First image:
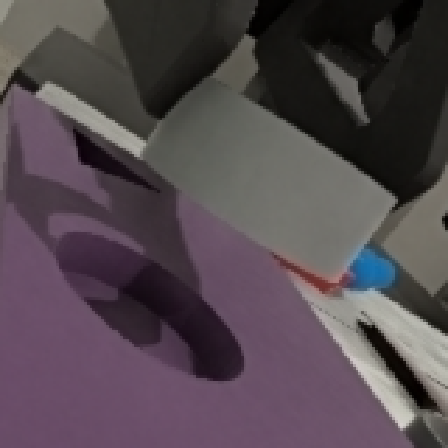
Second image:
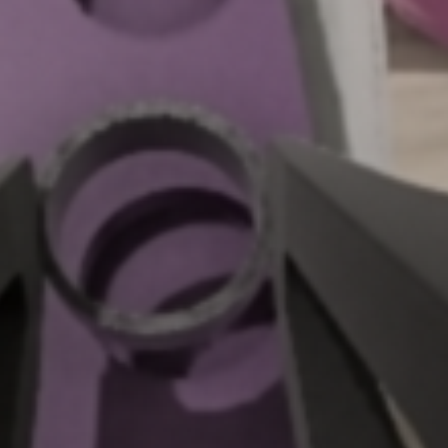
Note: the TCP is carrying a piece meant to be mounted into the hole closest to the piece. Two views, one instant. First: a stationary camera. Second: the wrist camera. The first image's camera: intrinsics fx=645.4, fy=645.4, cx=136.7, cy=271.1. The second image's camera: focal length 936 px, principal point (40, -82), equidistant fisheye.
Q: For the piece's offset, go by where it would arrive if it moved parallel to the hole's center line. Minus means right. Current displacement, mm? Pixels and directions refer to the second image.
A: 2.4 mm
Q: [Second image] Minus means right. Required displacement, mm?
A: -2.4 mm
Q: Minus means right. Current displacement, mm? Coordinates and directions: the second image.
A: 2.4 mm
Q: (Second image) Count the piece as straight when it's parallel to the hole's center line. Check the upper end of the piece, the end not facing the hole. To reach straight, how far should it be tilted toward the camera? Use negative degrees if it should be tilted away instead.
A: -5°
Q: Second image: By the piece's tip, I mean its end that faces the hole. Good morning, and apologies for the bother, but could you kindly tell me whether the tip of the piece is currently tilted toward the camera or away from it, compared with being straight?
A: Away
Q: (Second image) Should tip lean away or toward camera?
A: toward
